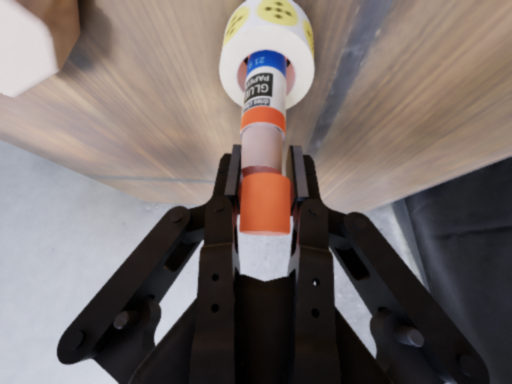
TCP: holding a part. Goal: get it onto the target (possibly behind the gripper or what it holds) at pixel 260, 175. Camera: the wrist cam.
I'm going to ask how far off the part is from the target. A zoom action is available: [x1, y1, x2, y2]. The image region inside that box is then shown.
[200, 150, 320, 270]
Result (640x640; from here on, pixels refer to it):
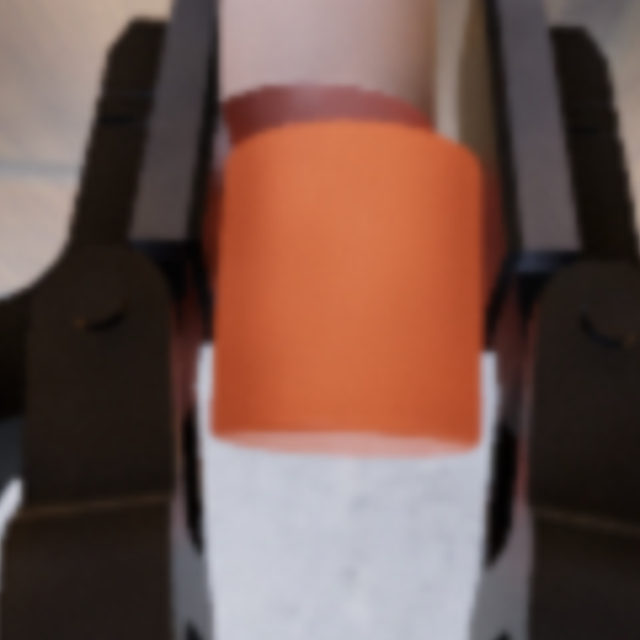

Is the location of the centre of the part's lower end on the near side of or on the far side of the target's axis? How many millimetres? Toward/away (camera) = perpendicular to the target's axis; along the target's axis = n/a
2.8 mm to the far side

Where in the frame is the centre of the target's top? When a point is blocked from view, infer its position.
(320,133)

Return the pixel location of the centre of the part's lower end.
(352,172)

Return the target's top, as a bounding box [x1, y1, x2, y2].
[207, 82, 435, 174]

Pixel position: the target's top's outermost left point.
(207,127)

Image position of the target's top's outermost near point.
(321,82)

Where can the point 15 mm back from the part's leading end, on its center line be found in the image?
(348,309)

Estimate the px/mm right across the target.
9.5

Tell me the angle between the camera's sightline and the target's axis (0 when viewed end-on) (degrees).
67

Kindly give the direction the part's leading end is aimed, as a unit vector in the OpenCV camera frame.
[0.04, -0.95, 0.31]

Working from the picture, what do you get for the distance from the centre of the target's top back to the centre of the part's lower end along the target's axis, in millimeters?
3.1

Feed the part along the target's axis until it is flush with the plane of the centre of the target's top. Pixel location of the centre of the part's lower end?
(353,145)
